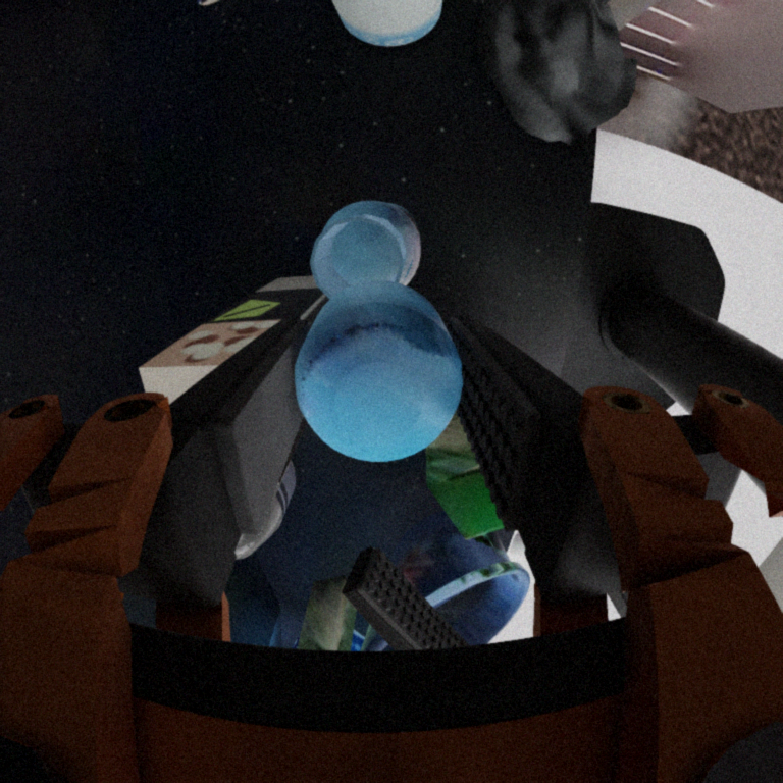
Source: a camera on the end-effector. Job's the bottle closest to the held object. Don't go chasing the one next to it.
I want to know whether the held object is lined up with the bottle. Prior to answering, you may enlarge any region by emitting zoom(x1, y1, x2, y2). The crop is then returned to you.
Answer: zoom(240, 160, 530, 450)
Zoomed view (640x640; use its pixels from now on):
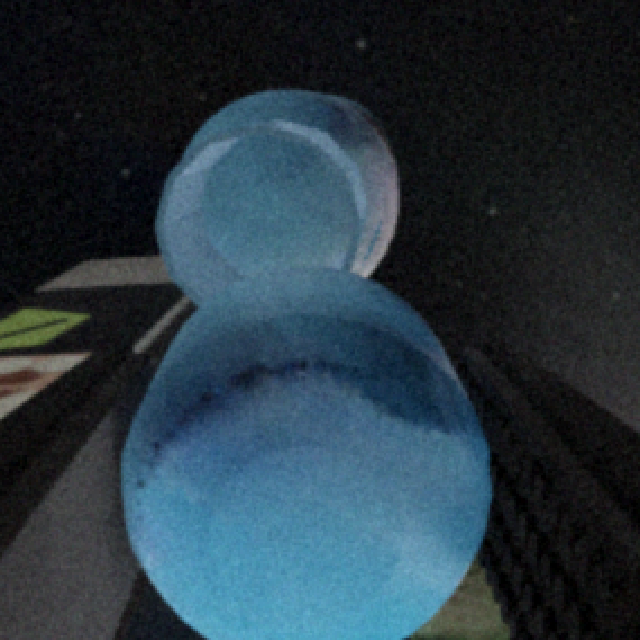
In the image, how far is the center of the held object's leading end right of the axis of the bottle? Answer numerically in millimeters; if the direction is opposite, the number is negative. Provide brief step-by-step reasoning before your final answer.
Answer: Leading end at (305, 416), bottle at (256, 228)
Gap along the axis ≈ 32.5 mm
Pushed straight on, it lands at (324, 346)
Its miss has a component of 66.5 px right
Scale that way ≈ 6.28 px/mm
Offset = 66.5 / 6.28 = 10.6 mm
Answer: 10.6
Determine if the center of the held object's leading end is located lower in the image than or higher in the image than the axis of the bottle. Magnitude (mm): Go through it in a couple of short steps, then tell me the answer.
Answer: Leading end at (305, 416), bottle at (256, 228)
Gap along the axis ≈ 32.5 mm
Pushed straight on, it lands at (324, 346)
Its miss has a component of 118.3 px down in the image
Scale that way ≈ 6.14 px/mm
Offset = 118.3 / 6.14 = 19.3 mm
Answer: 19.3 mm lower
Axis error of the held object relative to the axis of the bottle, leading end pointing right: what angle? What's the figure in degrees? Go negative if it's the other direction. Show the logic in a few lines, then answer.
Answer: Leading end at (305, 416)
30 mm back along its center line: (306, 525)
If it were straight, that would be at (276, 526)
The difference has a component of 29.8 px right
At about 10.41 px/mm, that's 29.8 / 10.41 = 2.9 mm
Its back end leans asin(2.9 / 30) = 6° that way, so its leading end points left
Answer: -6
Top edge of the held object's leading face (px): (304, 265)
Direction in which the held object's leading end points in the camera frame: [-0.03, -0.44, 0.90]
